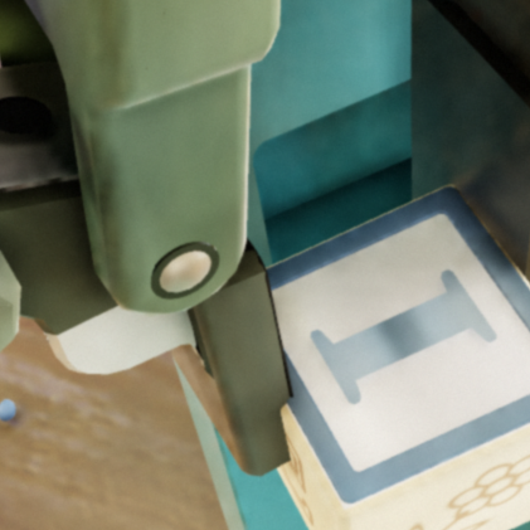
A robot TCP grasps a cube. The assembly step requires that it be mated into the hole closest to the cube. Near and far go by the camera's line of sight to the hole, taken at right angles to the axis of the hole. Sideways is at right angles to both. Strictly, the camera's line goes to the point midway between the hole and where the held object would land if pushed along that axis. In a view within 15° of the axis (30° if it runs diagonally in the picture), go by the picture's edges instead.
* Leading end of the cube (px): (338, 300)
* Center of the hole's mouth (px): (378, 191)
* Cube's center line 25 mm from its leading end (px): (440, 478)
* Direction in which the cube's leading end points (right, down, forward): [-0.36, -0.79, 0.49]
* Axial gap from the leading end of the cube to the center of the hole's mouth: 13.2 mm
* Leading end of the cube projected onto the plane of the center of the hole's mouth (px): (295, 227)
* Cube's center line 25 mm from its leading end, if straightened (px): (435, 463)

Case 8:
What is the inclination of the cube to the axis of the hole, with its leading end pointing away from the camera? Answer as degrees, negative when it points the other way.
-9

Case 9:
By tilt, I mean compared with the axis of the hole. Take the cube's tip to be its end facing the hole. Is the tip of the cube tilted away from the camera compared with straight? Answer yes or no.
no

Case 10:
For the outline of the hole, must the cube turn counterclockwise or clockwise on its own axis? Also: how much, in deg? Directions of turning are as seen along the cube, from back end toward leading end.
Clockwise, 1 deg

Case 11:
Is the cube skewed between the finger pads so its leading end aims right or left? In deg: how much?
Right, 4 deg

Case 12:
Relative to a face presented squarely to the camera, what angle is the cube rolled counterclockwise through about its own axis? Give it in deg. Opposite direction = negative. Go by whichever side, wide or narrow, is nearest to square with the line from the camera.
-13
